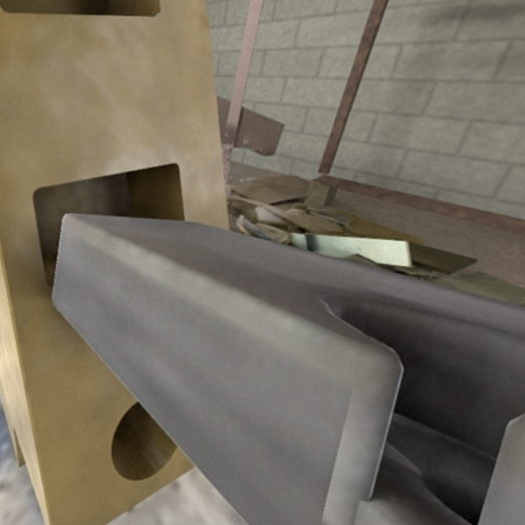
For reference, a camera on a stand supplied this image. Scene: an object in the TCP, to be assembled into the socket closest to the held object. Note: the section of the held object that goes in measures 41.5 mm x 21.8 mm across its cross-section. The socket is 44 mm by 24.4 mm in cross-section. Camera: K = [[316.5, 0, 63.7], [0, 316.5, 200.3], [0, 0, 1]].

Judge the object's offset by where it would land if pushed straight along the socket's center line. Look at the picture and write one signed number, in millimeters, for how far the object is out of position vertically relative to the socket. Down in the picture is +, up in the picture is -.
+8.8 mm

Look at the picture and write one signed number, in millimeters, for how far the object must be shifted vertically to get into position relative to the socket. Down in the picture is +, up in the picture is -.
-8.8 mm

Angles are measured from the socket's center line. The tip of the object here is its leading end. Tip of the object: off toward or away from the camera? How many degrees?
Toward, 2°

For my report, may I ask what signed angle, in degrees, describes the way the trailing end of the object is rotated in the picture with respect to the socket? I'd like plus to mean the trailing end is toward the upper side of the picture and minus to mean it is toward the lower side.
-3°

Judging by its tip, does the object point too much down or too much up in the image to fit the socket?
up

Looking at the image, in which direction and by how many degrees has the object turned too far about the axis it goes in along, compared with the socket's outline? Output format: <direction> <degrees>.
clockwise 15

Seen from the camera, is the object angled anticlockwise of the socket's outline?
No

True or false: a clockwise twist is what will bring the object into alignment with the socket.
False

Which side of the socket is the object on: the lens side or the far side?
the far side

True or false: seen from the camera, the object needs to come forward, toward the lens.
True

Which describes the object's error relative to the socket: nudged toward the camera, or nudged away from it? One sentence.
It's nudged away from the camera.
